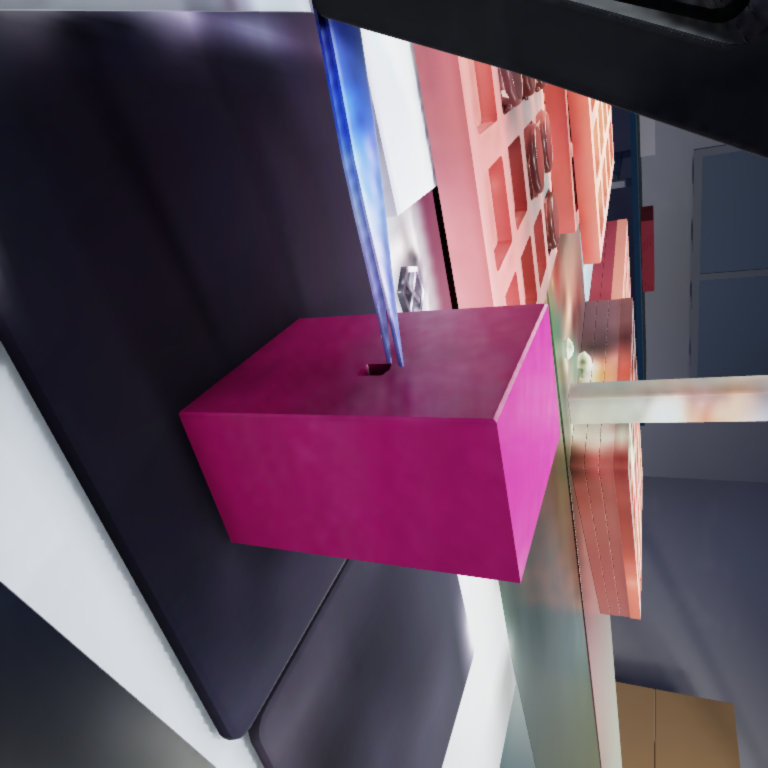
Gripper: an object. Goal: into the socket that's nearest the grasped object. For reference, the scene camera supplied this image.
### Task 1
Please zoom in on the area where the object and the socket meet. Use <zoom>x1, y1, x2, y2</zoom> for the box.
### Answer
<zoom>320, 250, 470, 400</zoom>
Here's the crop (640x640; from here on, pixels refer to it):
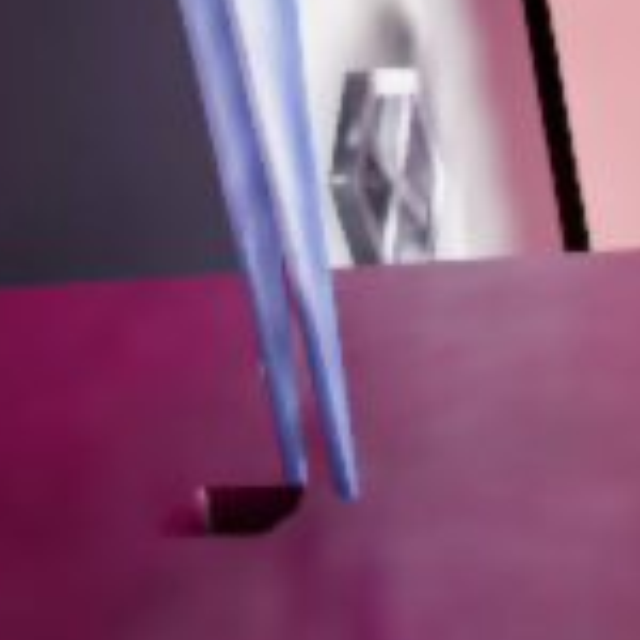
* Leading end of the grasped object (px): (322, 487)
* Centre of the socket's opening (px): (234, 510)
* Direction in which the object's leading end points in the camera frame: [0.14, 0.80, 0.59]
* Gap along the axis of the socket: 1.2 mm
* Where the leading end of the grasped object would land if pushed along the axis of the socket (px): (327, 507)
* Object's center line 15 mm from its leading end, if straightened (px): (264, 228)
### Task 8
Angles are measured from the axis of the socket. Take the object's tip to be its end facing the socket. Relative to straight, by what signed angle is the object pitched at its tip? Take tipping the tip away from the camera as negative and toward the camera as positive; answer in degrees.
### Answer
-11°
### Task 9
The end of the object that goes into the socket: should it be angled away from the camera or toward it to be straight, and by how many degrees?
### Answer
Toward the camera, 11°
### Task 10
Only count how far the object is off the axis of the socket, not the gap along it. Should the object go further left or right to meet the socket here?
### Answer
left
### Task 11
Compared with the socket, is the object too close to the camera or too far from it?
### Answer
Too close
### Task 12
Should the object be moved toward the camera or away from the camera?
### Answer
away from the camera
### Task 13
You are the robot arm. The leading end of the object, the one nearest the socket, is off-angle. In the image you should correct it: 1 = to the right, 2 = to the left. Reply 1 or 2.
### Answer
1
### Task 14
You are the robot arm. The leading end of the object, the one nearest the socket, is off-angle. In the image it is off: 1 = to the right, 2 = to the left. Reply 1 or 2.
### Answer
2
